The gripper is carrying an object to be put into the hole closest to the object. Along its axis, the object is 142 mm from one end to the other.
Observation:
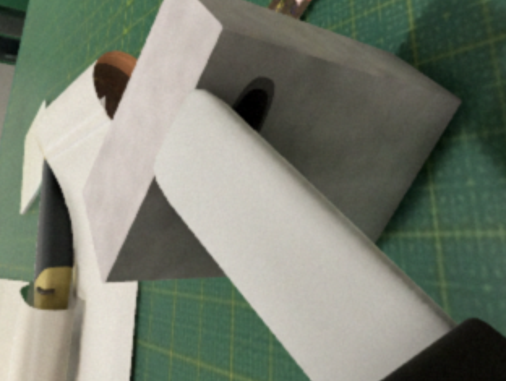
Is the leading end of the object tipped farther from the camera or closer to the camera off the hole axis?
Closer
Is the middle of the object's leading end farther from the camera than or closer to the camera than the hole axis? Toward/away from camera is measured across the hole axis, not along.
Closer
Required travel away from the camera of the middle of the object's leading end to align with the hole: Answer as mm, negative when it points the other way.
13.3
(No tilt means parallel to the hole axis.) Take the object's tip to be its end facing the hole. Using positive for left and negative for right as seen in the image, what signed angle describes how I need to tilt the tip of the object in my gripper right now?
-11°
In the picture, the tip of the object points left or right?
left
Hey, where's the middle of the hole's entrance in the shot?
(235, 141)
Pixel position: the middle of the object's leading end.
(171, 126)
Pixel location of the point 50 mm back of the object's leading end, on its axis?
(369, 343)
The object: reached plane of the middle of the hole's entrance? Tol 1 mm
Yes
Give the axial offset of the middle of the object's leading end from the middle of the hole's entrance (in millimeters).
0.8 mm
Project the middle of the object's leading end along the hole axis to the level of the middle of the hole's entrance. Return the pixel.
(170, 124)
